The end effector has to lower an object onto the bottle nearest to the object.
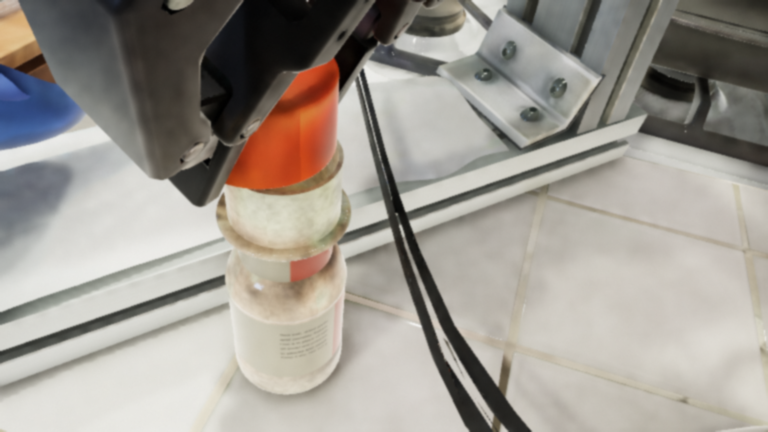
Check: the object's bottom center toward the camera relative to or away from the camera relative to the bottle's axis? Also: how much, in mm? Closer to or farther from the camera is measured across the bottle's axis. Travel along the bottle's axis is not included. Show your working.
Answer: Bottom at (263, 140), bottle at (282, 153)
Gap along the axis ≈ 9.1 mm
Pushed straight on, it lands at (264, 164)
Its miss has a component of 10.3 px toward the camera
Scale that way ≈ 2.1 px/mm
Offset = 10.3 / 2.1 = 4.9 mm
Answer: 4.9 mm toward

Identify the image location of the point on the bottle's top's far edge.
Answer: (280, 117)

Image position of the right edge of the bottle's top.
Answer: (344, 152)

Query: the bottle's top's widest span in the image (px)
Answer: 123

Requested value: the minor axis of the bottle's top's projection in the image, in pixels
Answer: 77

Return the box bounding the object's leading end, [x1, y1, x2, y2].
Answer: [187, 99, 336, 190]

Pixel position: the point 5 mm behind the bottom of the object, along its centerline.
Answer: (262, 127)

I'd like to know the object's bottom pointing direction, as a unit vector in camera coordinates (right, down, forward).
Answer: [-0.08, 0.71, 0.70]

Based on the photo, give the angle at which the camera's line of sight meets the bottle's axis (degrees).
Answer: 51

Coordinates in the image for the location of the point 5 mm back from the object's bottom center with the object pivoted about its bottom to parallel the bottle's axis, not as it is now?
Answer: (262, 127)
